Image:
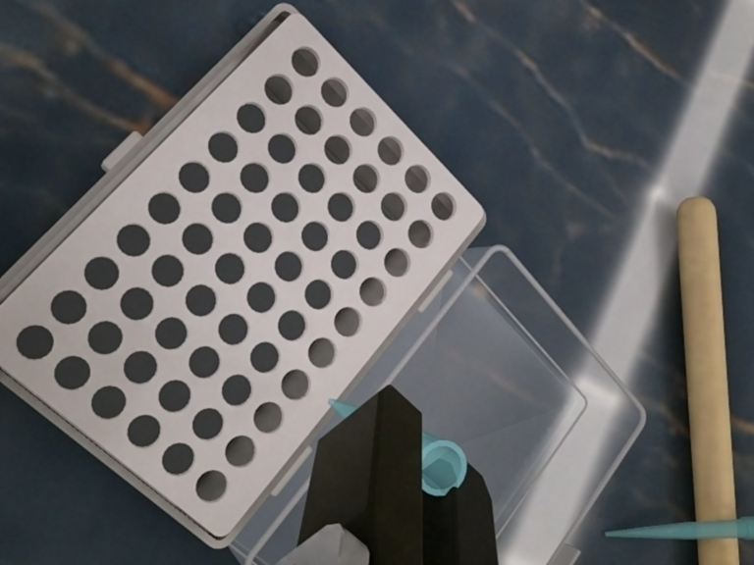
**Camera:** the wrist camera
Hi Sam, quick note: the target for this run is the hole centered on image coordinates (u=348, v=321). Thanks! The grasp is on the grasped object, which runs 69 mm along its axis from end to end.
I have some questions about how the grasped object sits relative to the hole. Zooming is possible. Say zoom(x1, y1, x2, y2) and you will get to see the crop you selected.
zoom(170, 260, 450, 540)
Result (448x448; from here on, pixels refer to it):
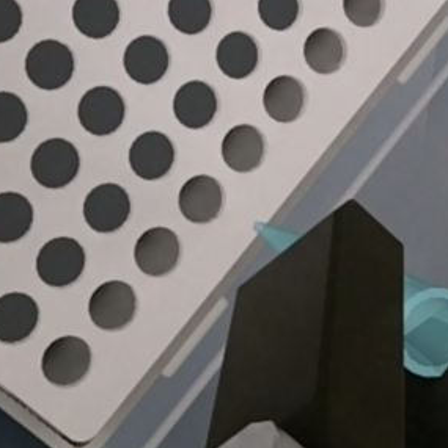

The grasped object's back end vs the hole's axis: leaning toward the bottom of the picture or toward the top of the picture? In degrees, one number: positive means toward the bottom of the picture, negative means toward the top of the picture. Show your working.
Leading end at [257, 226]
50 mm back along its center line: [371, 292]
If it were straight, that would be at [398, 270]
The difference has a component of 25.8 px toward the bottom of the picture
At about 8.47 px/mm, that's 25.8 / 8.47 = 3.0 mm
Its back end leans asin(3.0 / 50) = 3° that way, so its leading end points toward the top of the picture
So: 3

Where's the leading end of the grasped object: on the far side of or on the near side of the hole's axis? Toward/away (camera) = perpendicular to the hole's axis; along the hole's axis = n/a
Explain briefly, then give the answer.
Leading end at [257, 226], hole at [285, 98]
Gap along the axis ≈ 4.8 mm
Pushed straight in, it lands at [247, 223]
Its miss has a component of 16.3 px to the near side
Scale that way ≈ 5.86 px/mm
Offset = 16.3 / 5.86 = 2.8 mm
So: near side

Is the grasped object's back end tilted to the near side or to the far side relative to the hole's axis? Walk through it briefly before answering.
Leading end at [257, 226]
50 mm back along its center line: [371, 292]
If it were straight, that would be at [398, 270]
The difference has a component of 21.9 px to the near side
At about 7.53 px/mm, that's 21.9 / 7.53 = 2.9 mm
Its back end leans asin(2.9 / 50) = 3° that way, so its leading end points to the far side
So: near side
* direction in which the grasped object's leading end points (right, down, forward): [-0.32, -0.02, 0.95]
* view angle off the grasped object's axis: 18°
